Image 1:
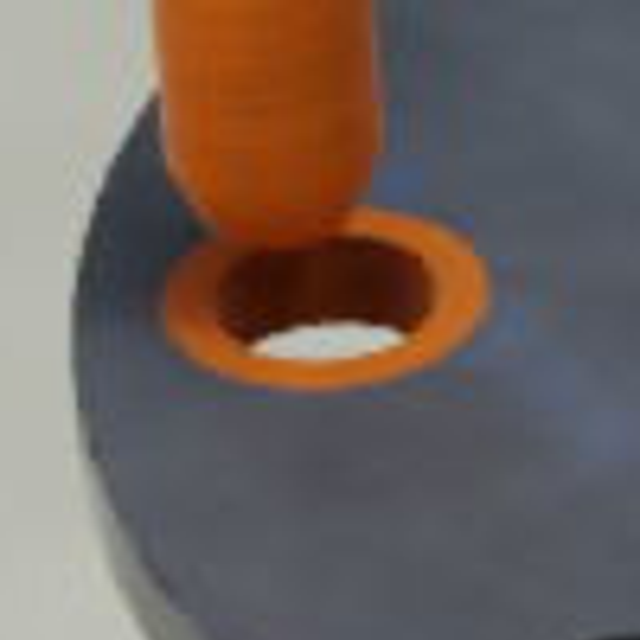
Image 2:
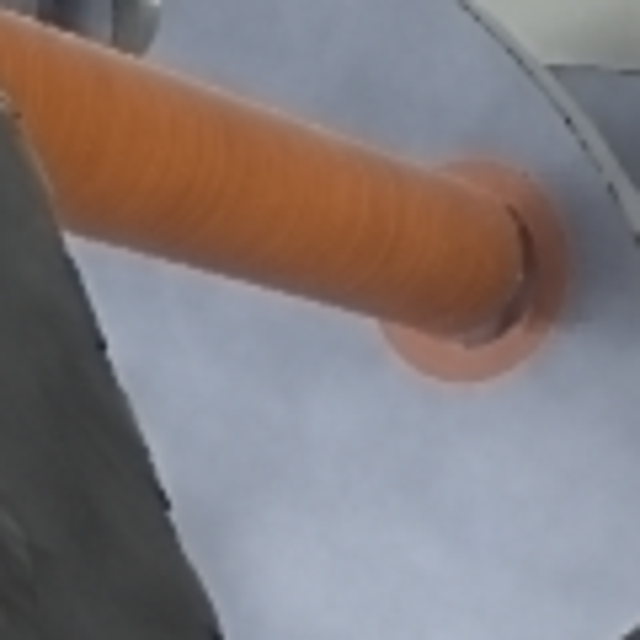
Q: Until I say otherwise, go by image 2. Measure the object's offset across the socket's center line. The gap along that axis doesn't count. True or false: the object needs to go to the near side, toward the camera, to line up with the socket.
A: False
